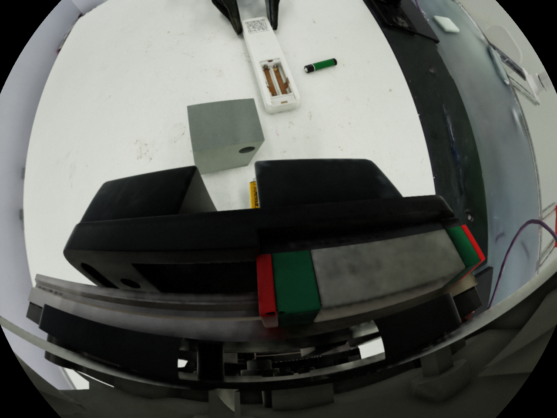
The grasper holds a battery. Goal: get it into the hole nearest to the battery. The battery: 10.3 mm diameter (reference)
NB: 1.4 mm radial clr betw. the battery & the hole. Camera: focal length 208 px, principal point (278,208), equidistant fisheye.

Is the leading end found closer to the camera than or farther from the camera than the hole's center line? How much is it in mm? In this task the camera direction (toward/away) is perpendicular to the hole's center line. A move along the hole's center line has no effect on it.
Hard to tell from this view: somewhere between 3 mm closer and 7 mm farther. A closer look or another angle would help.
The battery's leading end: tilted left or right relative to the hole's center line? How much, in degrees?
right, 10°
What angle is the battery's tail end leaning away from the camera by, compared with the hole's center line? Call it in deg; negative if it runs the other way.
-5
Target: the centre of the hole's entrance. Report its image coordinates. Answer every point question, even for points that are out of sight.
(246,149)
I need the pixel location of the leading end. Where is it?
(255,182)
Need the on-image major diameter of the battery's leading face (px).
13 px
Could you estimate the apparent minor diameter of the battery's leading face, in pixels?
3 px
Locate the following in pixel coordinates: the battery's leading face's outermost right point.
(262,182)
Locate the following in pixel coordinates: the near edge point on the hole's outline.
(246,147)
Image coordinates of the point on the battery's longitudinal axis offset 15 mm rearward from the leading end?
(256,201)
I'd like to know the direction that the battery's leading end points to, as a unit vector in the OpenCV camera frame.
[-0.07, -0.99, 0.11]
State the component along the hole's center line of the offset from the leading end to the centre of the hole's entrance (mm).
26 mm
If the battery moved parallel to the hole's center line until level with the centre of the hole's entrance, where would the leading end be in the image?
(247,150)
